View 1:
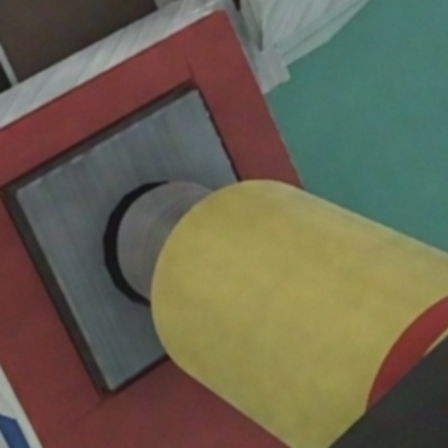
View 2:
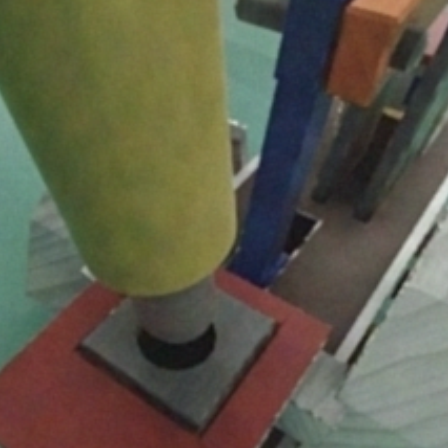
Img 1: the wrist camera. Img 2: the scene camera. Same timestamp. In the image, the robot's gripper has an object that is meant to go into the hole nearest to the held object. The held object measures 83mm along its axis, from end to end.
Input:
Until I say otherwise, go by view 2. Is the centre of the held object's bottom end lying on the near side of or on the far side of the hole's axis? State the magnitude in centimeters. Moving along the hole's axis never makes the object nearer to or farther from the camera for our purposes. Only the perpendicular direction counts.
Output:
Far side, 0.2 cm
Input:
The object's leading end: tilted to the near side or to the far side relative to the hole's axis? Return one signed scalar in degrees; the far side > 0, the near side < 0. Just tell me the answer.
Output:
2
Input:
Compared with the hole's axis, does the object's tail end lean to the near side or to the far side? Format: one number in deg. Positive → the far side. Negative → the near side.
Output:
-2
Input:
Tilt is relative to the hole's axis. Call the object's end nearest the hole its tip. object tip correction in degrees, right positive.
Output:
-11
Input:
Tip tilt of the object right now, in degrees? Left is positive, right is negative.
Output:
-11°
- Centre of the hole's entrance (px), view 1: x=159, y=244
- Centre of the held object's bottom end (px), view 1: x=164, y=235
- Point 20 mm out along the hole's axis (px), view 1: x=250, y=254
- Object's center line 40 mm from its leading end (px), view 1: x=341, y=335
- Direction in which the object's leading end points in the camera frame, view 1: [-0.52, -0.17, 0.84]
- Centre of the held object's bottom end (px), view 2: x=179, y=315
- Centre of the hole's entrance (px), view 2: x=176, y=334
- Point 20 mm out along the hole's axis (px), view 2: x=181, y=262
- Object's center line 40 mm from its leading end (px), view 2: x=122, y=112
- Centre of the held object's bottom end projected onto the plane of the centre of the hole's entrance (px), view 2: x=178, y=326
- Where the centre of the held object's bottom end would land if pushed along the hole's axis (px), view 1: x=149, y=234
